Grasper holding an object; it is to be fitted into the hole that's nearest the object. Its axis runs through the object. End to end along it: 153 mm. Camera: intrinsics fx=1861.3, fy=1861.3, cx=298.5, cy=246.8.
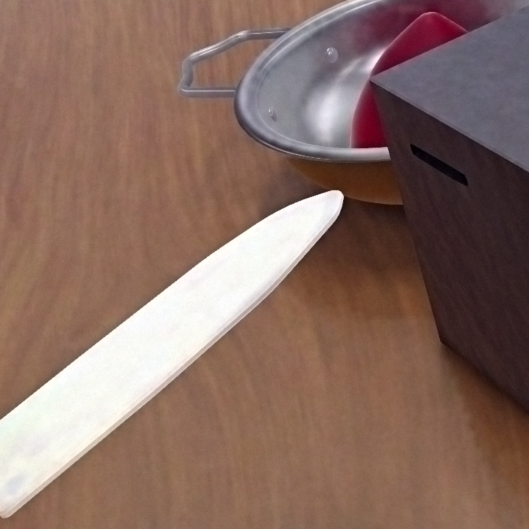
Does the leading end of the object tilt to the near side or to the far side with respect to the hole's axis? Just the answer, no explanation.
Near side
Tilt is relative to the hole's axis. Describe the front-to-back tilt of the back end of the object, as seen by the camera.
Leaning away from the camera
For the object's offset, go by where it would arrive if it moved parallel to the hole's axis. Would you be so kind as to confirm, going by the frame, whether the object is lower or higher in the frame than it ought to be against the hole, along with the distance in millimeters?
Higher, 3 mm
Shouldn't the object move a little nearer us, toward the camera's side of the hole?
No
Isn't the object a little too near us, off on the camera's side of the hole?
Yes
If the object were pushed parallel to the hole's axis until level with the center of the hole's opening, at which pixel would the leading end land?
x=458, y=138
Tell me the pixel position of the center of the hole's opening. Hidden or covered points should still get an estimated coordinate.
x=438, y=164
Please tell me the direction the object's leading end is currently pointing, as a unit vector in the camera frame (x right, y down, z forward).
[0.77, -0.62, 0.12]
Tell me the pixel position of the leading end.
x=341, y=193
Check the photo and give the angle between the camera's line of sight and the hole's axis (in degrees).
69
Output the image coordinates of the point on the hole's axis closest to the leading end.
x=326, y=217
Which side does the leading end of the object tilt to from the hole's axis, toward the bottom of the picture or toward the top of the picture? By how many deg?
13 degrees up
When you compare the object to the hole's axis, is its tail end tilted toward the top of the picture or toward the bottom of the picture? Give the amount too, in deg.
13 degrees down
